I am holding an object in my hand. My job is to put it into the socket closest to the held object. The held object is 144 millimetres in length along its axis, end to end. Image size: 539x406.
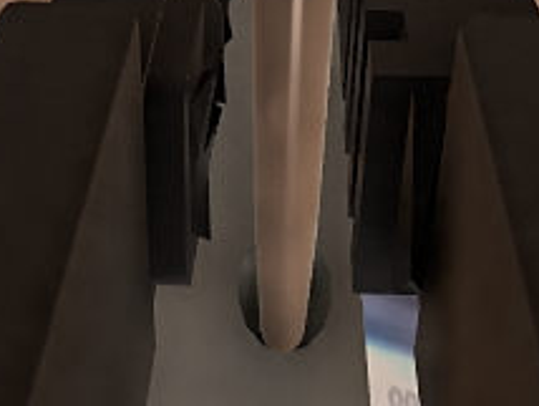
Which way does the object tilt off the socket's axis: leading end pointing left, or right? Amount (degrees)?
1° right
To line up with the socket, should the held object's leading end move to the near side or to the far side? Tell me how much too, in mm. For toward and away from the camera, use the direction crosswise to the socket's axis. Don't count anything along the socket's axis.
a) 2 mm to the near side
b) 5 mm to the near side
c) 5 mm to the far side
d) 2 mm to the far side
c
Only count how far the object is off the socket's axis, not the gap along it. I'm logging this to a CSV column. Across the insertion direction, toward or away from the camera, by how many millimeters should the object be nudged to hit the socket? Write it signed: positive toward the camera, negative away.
-5
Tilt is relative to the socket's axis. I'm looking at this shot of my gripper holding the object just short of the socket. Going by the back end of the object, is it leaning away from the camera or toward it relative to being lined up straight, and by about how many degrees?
Away from the camera, 8°
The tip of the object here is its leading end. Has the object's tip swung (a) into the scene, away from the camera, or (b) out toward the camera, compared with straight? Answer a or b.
b
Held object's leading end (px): [282, 331]
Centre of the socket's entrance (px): [284, 288]
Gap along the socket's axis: 2 mm
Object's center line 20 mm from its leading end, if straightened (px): [287, 253]
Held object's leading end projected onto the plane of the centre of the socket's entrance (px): [281, 339]
